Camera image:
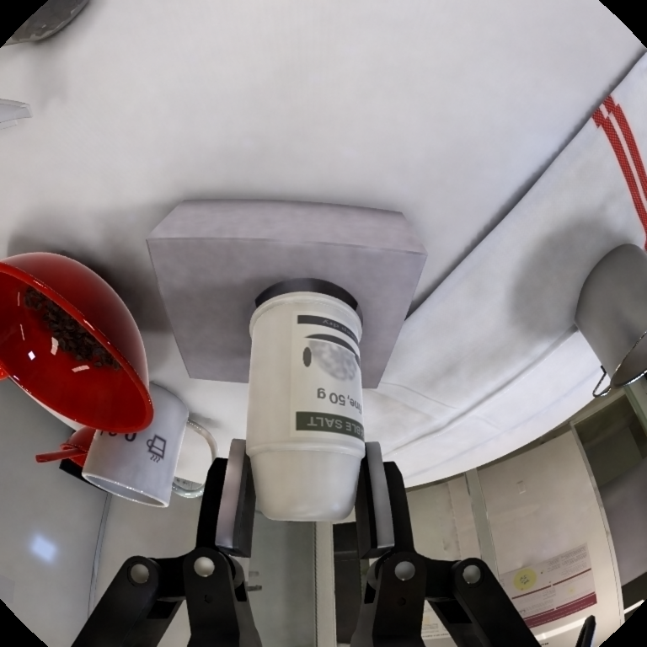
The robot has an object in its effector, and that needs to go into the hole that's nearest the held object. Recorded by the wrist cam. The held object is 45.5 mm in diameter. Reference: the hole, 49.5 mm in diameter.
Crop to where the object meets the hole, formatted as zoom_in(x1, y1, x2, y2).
zoom_in(120, 220, 510, 610)
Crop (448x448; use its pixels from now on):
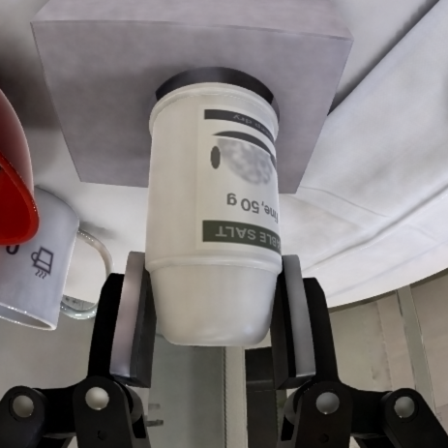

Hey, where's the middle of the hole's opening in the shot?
[213, 121]

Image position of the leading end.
[213, 127]

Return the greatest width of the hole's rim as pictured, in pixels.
131 px

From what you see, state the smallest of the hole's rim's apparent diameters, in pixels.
96 px

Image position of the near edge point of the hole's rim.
[215, 66]

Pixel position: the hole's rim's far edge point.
[212, 163]

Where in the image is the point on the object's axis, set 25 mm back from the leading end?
[211, 190]

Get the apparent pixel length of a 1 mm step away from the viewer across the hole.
1.9

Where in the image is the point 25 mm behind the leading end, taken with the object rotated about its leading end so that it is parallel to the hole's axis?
[212, 185]

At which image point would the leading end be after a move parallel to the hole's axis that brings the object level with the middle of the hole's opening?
[213, 115]

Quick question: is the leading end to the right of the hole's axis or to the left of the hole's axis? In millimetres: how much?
0.0 mm

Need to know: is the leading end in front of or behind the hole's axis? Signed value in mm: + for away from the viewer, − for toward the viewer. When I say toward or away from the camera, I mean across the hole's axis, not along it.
-3.1

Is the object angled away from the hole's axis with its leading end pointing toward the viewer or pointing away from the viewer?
Toward

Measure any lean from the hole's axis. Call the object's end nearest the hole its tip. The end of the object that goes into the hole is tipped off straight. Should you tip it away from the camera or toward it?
away

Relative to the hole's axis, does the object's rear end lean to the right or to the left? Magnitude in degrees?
0°
